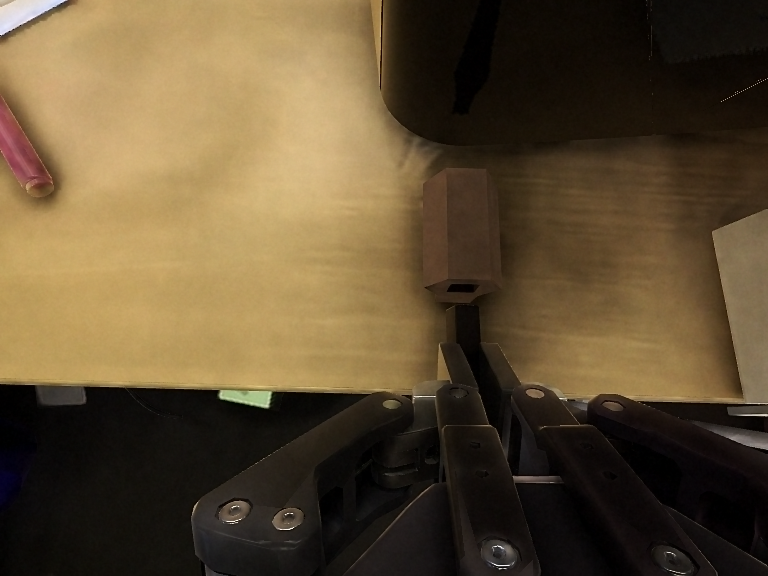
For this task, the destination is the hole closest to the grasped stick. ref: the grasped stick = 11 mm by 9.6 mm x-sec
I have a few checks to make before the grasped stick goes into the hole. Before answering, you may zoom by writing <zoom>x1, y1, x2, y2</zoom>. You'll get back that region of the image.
<zoom>420, 250, 520, 350</zoom>
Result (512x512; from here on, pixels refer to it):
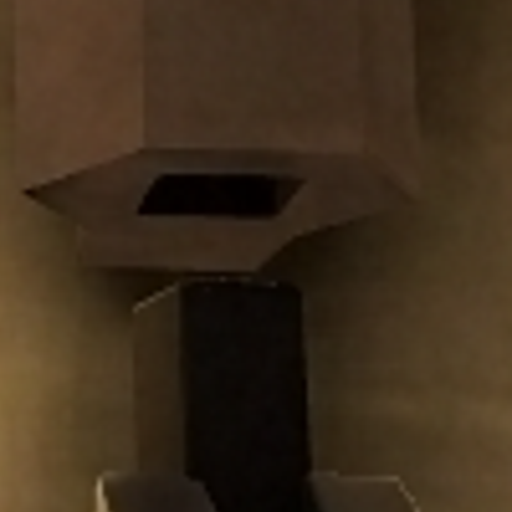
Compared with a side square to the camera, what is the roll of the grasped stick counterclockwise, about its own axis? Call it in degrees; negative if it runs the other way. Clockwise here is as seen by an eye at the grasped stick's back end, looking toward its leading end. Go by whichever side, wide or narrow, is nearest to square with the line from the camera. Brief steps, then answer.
Across its leading end, its midline runs from (152, 289) to (274, 296)
Square to the camera, that would run from (148, 295) to (280, 290)
So it's rolled about 23° clockwise
Answer: -23
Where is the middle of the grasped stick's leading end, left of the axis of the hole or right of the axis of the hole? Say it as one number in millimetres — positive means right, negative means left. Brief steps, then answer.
Leading end at (214, 292), hole at (218, 196)
Gap along the axis ≈ 7.3 mm
Pushed straight in, it lands at (211, 196)
Its miss has a component of 6.9 px left
Scale that way ≈ 13.63 px/mm
Offset = 6.9 / 13.63 = 0.5 mm
Answer: -0.5
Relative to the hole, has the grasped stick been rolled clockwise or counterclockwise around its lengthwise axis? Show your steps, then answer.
Across its leading end, its midline runs from (152, 289) to (274, 296)
Matched to the hole, that would run from (149, 292) to (279, 293)
So it's rolled about 13° clockwise
Answer: clockwise
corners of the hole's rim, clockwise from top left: (158, 173), (309, 177), (274, 218), (133, 215)
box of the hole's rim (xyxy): [133, 173, 309, 218]
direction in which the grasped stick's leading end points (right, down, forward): [0.00, -0.97, 0.25]
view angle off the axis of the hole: 75 degrees
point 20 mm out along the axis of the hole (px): (225, 464)
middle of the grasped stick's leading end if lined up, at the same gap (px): (221, 293)
